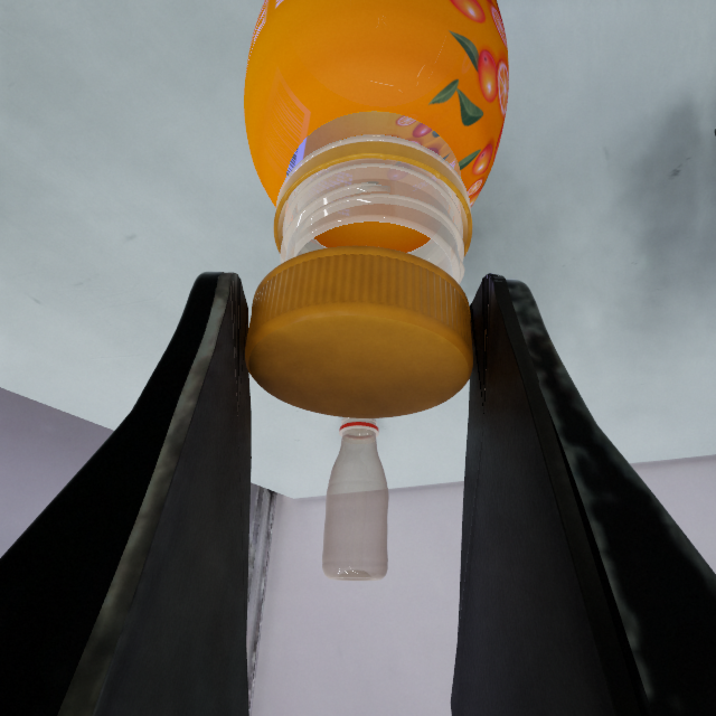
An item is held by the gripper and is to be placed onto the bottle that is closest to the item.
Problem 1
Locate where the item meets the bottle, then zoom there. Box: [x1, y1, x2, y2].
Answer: [160, 90, 480, 410]
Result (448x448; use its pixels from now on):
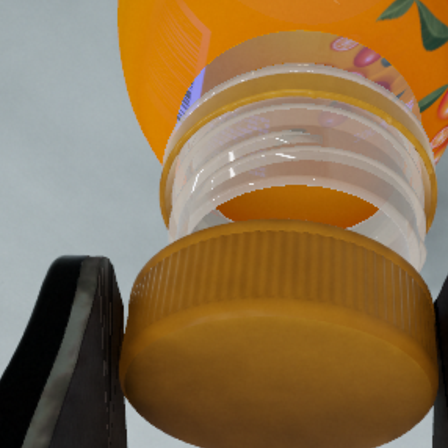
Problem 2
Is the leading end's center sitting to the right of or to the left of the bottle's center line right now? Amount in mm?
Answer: Left, 1.9 mm
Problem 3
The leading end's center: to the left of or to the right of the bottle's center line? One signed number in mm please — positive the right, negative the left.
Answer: -1.9
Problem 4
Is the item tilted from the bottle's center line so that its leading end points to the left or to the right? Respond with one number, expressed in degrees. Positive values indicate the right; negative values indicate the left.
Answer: +1
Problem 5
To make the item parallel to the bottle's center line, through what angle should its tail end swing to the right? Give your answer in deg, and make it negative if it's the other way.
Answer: +1
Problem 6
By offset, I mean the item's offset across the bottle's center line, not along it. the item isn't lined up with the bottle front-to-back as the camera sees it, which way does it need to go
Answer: forward, toward the camera
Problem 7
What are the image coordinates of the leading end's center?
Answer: (281, 325)
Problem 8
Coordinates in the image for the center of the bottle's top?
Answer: (296, 273)
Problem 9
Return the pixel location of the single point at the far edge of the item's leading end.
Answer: (281, 395)
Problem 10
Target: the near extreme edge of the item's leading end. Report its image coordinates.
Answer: (280, 217)
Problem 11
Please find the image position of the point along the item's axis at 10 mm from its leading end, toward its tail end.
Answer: (277, 391)
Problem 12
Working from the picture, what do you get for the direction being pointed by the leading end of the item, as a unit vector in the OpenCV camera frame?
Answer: [0.04, -0.87, 0.50]
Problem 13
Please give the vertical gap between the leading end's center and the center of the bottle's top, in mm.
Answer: 7.1 mm
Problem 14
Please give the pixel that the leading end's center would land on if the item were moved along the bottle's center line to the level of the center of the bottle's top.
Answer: (282, 283)
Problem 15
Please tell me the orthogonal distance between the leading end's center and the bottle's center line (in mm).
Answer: 2.9 mm
